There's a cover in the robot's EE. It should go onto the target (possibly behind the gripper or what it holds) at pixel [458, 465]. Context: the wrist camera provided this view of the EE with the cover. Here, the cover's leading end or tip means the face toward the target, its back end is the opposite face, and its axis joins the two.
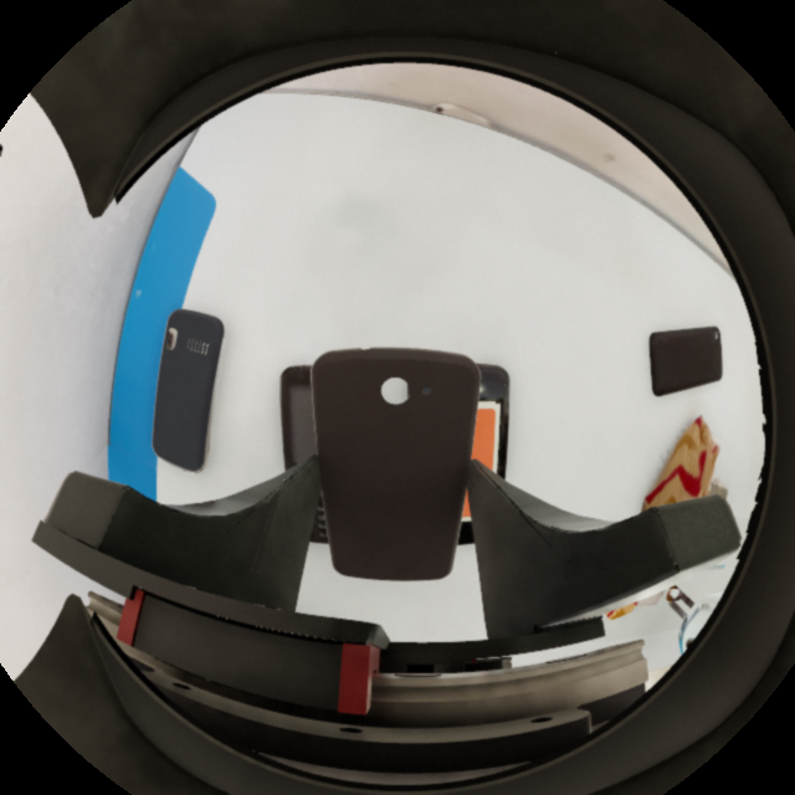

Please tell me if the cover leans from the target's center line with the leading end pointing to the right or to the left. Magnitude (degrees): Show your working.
Leading end at (393, 486)
10 mm back along its center line: (392, 499)
If it were straight, that would be at (393, 495)
The difference has a component of 1.5 px to the left
At about 2.21 px/mm, that's 1.5 / 2.21 = 0.7 mm
Its back end leans asin(0.7 / 10) = 4° that way, so its leading end points to the right
Final answer: 4° right
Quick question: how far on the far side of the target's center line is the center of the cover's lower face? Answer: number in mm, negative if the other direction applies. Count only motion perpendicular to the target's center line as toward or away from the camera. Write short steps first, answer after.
Leading end at (393, 486), target at (458, 465)
Gap along the axis ≈ 60.7 mm
Pushed straight on, it lands at (395, 450)
Its miss has a component of 29.6 px nearer to the camera
Scale that way ≈ 1.43 px/mm
Offset = 29.6 / 1.43 = 20.7 mm
Final answer: -20.7
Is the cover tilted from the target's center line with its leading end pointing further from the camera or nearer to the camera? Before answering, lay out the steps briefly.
Leading end at (393, 486)
10 mm back along its center line: (392, 499)
If it were straight, that would be at (393, 495)
The difference has a component of 4.2 px further from the camera
At about 2.02 px/mm, that's 4.2 / 2.02 = 2.1 mm
Its back end leans asin(2.1 / 10) = 12° that way, so its leading end points nearer to the camera
Final answer: Nearer
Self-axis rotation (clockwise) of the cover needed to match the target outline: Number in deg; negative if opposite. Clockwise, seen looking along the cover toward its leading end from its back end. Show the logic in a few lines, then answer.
Across its leading end, its midline runs from (322, 483) to (465, 487)
Matched to the target, that would run from (323, 485) to (465, 485)
So it's rolled about 2° clockwise
Final answer: -2
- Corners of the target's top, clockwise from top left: (416, 400), (501, 399), (493, 520), (417, 524)
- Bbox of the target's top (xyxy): [416, 399, 501, 524]
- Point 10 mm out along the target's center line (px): (461, 470)
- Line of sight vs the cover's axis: 36°
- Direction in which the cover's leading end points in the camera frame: [0.03, -0.35, 0.94]
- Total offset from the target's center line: 43.1 mm
